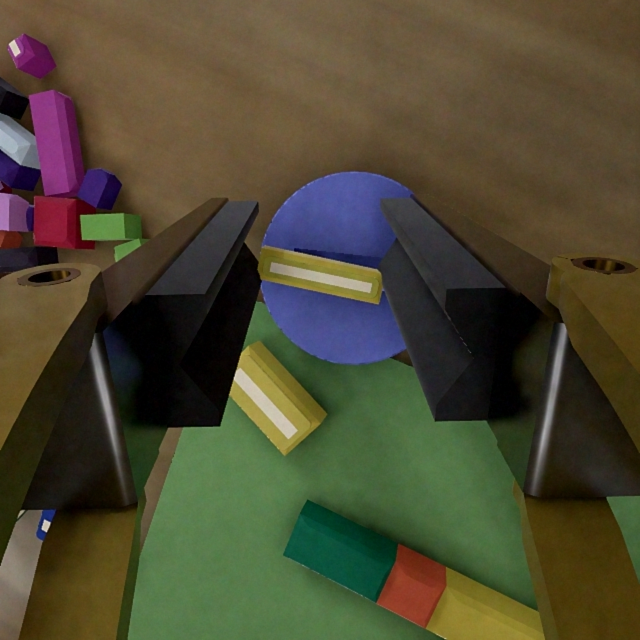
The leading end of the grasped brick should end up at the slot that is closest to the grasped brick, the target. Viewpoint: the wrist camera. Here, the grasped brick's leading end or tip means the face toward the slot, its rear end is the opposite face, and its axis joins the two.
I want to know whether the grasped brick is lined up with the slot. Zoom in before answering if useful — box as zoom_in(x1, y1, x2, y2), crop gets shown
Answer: zoom_in(230, 120, 490, 380)
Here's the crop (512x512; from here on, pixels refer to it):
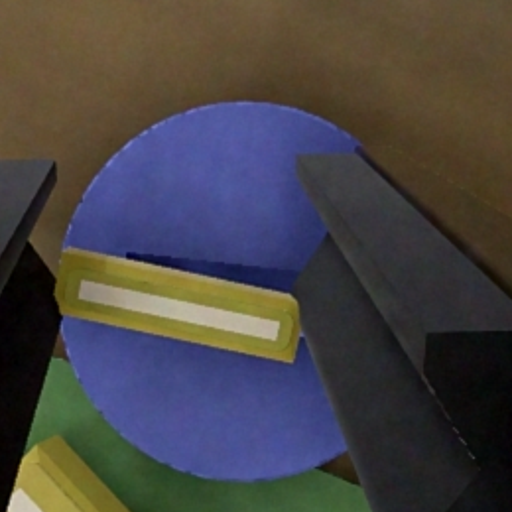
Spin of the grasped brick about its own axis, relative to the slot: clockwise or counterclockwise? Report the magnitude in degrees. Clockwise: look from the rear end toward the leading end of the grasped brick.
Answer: clockwise, 6°
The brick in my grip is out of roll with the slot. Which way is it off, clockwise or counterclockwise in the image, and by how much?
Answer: Clockwise, by 6°.
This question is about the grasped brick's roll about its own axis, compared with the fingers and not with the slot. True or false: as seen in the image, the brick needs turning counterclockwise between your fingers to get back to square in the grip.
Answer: True
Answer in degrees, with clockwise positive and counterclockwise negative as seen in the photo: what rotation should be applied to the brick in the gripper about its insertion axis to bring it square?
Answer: -13°
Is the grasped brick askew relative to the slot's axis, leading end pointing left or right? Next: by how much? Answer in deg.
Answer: left, 14°
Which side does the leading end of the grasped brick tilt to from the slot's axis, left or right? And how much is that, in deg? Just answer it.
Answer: left, 14°
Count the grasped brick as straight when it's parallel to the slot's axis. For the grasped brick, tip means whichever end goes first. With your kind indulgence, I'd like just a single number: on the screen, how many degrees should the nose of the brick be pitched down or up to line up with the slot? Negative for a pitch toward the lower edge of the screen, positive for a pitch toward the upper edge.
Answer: -5°
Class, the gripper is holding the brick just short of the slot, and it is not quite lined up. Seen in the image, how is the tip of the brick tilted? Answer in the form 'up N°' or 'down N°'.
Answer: up 5°
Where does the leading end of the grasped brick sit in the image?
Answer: (178, 299)
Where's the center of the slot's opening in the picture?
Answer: (235, 296)
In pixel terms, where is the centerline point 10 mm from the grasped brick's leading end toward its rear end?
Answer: (179, 308)
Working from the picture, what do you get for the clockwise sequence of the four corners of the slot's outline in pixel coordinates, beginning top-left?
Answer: (126, 251), (357, 277), (348, 342), (120, 314)
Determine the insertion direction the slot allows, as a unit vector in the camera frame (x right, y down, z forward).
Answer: [0.23, -0.12, 0.97]
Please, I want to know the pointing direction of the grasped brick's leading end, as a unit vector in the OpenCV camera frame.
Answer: [-0.02, -0.21, 0.98]
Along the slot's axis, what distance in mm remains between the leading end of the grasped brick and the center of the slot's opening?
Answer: Can't tell exactly when looking along the axis: roughly 0 to 8 mm. A side view would settle it.
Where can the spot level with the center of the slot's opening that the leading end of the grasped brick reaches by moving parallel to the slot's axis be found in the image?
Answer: (186, 298)
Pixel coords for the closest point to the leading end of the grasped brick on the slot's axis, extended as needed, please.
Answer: (228, 297)
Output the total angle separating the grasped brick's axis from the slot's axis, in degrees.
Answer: 15°
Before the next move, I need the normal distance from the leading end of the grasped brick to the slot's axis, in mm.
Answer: 7 mm
